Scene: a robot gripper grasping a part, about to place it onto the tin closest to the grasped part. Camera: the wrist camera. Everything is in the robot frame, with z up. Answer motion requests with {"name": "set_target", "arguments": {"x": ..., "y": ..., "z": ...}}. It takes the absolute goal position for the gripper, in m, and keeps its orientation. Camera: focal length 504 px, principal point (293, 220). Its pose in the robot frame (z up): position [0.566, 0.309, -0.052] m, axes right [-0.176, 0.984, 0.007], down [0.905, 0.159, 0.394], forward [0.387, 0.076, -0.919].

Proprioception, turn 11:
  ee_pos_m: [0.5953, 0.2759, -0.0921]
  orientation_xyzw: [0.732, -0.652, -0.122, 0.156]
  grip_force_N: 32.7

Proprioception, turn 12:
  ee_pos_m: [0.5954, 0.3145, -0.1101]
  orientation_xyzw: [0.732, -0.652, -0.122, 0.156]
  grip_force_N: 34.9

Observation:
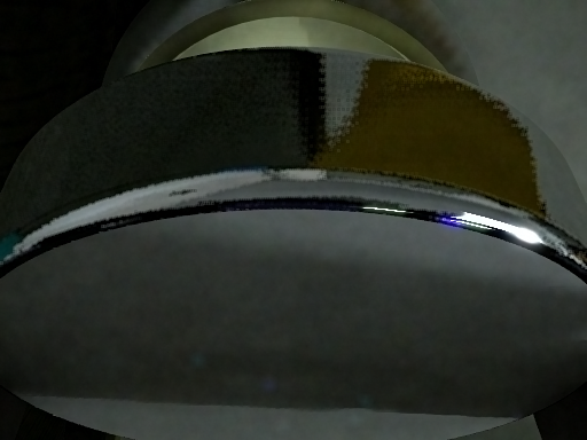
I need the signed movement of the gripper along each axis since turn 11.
[0.0001, 0.0386, -0.0180]
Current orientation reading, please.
[0.732, -0.652, -0.122, 0.156]
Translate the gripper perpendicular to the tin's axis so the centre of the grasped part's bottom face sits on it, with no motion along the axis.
{"name": "set_target", "arguments": {"x": 0.5945, "y": 0.3144, "z": -0.1101}}
